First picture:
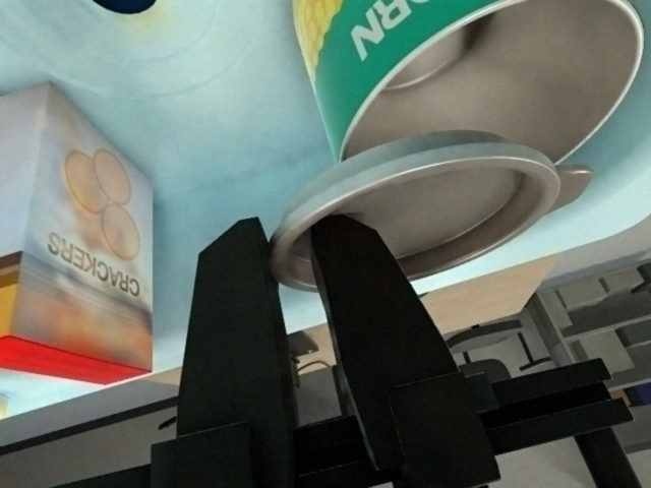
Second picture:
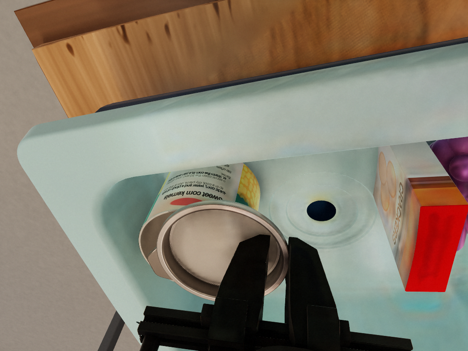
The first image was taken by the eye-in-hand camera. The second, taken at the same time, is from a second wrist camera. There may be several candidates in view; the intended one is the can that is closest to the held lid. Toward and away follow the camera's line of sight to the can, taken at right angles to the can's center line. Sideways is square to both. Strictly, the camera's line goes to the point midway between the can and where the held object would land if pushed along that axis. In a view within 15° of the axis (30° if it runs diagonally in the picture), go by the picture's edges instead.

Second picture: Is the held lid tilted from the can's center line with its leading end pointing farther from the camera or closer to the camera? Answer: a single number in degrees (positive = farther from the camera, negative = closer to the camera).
5

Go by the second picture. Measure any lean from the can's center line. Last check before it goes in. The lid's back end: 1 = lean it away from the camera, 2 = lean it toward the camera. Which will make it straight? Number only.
1

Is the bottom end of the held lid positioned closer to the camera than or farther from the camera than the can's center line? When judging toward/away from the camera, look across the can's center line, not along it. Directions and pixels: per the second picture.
Closer

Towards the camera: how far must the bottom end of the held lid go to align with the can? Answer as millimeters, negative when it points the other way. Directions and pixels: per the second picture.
-17
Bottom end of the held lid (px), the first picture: [397, 210]
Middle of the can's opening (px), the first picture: [479, 140]
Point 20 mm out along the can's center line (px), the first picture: [523, 220]
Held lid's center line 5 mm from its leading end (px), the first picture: [404, 230]
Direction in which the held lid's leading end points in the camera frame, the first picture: [-0.20, -0.90, 0.39]
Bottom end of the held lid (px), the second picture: [224, 245]
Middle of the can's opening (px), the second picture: [194, 252]
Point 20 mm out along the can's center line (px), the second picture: [184, 284]
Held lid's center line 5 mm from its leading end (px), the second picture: [222, 252]
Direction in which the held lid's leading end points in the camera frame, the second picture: [0.13, -0.52, 0.84]
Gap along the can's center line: 5 mm
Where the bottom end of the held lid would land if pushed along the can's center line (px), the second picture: [226, 238]
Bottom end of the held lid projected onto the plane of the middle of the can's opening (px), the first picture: [391, 194]
